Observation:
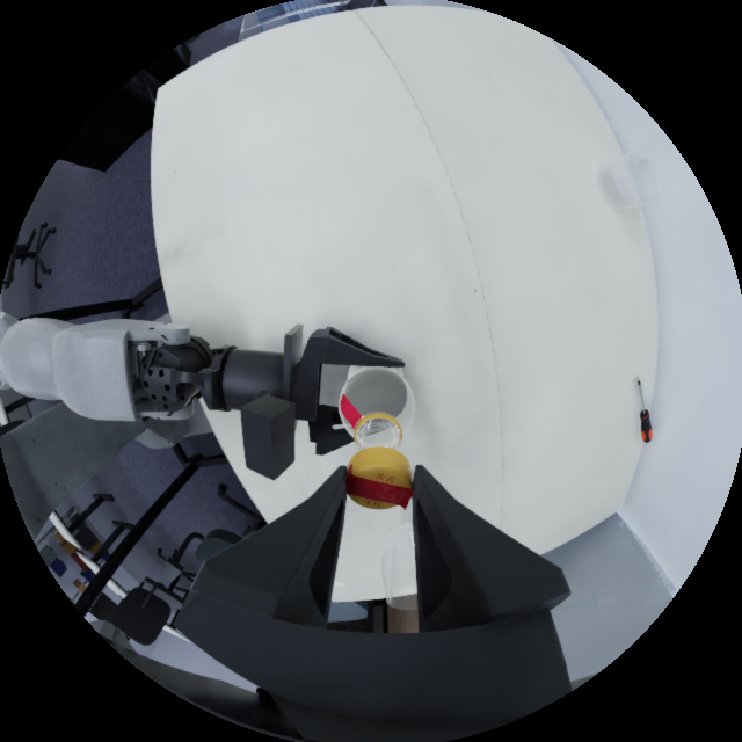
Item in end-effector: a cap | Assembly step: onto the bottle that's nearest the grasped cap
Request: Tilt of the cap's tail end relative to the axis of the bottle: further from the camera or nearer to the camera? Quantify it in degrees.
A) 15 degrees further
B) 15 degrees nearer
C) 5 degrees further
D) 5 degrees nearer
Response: C
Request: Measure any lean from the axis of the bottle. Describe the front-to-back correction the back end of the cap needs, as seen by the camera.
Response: Leaning toward the camera
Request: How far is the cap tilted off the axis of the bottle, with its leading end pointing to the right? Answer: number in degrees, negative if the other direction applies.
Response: 2
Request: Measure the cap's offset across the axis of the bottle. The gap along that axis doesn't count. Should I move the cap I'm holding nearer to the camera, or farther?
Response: I should move it farther.
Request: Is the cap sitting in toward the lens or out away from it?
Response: in
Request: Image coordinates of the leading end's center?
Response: (379, 470)
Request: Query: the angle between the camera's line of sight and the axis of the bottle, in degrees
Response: 33 degrees
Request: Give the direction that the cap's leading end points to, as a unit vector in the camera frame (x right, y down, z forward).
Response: [0.04, -0.37, 0.93]
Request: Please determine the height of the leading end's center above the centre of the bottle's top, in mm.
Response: 33.3 mm
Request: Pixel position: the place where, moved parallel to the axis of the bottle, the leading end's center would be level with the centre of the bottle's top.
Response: (378, 435)
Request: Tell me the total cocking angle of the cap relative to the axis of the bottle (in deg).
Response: 6 degrees
